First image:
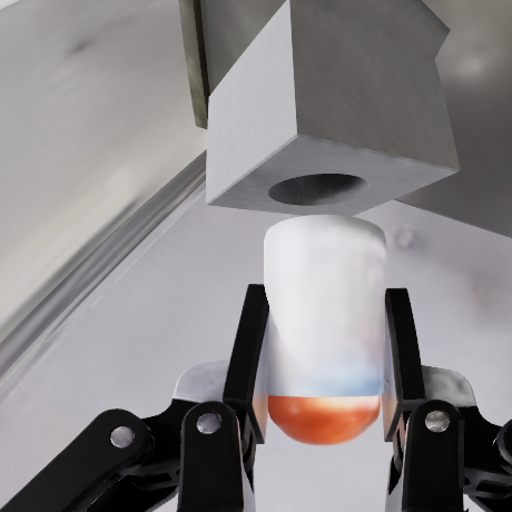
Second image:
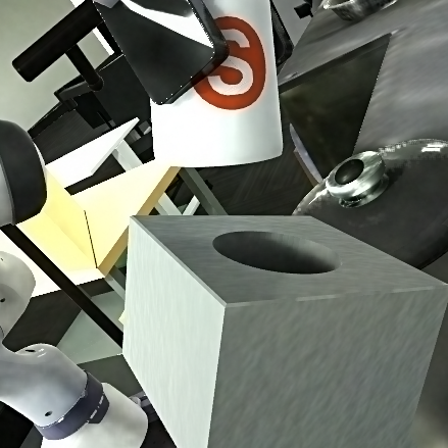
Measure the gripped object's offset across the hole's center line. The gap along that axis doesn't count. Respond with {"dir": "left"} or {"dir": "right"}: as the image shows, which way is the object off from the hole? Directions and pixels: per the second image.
{"dir": "left"}
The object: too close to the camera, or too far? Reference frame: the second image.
Too far
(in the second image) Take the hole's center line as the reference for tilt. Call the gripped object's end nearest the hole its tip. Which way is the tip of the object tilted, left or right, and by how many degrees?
Right, 11 degrees
